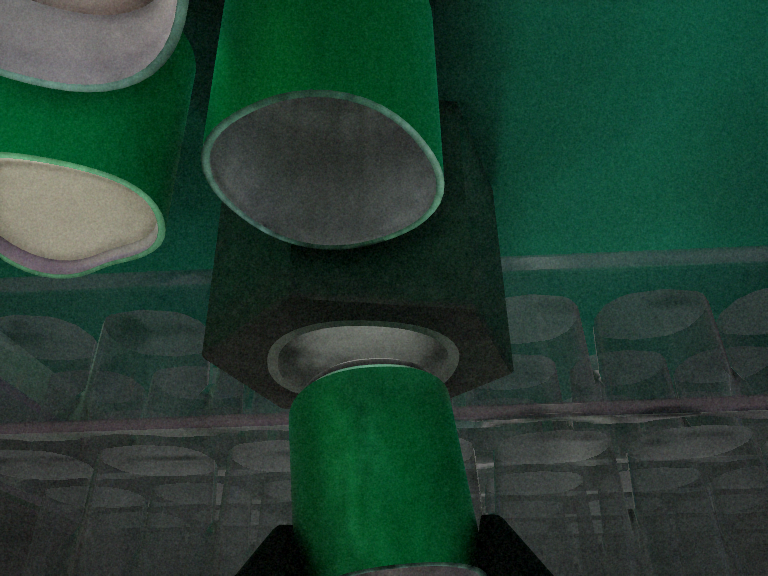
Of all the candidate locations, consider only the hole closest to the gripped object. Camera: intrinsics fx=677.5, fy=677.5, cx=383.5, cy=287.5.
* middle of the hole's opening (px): (362,366)
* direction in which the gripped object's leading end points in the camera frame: [-0.12, -0.76, 0.64]
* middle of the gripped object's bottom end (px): (366,393)
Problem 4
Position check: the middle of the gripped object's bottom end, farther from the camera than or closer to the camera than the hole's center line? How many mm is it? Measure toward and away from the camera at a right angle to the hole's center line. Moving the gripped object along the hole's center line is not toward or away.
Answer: 4.6 mm farther
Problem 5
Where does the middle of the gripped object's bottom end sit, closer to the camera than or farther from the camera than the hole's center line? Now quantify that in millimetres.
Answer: 4.6 mm farther
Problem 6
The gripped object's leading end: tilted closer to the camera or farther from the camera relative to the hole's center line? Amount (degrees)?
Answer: 10.8° farther
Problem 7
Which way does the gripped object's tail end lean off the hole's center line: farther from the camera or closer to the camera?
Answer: closer
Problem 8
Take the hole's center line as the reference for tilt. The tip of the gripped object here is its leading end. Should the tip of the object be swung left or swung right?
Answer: It should be swung right.
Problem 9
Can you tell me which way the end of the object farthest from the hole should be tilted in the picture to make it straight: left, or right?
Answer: Left
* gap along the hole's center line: 3.4 mm
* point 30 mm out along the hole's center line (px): (362,545)
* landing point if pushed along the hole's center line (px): (366,376)
